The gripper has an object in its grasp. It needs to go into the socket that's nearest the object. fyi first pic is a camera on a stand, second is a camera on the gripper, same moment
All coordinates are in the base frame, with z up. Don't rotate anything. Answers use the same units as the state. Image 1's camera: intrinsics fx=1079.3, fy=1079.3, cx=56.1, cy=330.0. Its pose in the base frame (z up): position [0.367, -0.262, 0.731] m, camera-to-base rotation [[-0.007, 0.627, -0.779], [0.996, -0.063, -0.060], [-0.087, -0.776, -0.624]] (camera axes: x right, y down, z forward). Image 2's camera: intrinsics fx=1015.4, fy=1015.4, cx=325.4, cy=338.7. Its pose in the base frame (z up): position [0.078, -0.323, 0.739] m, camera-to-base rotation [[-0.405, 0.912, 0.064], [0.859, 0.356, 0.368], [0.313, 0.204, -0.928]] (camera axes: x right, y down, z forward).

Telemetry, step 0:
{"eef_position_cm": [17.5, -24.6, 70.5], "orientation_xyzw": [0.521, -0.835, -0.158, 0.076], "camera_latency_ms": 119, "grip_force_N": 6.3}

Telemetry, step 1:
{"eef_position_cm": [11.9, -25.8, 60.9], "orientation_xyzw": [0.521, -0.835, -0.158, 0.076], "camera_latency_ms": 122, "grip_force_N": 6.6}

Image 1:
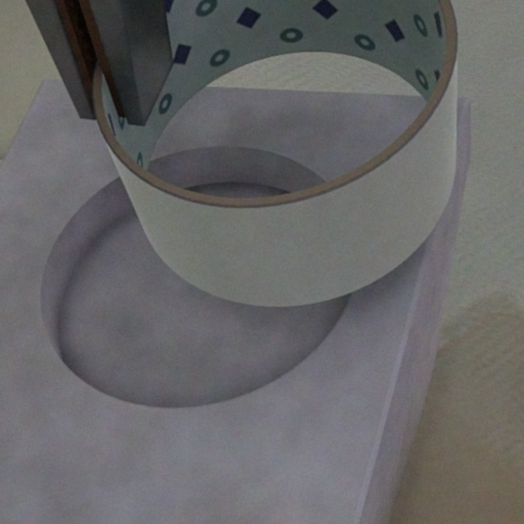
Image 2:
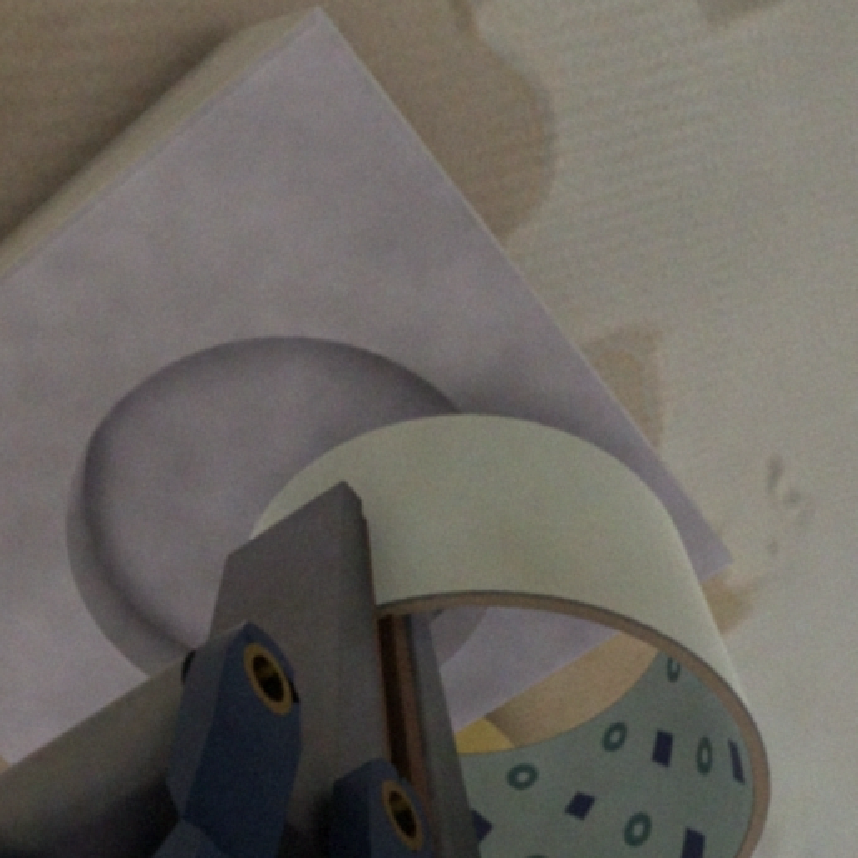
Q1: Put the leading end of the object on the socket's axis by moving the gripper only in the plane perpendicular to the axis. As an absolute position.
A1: [12.9, -28.7, 59.9]
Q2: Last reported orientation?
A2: [0.521, -0.835, -0.158, 0.076]
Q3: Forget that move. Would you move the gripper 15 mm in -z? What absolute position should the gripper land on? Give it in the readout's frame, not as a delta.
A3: [11.9, -25.8, 59.4]
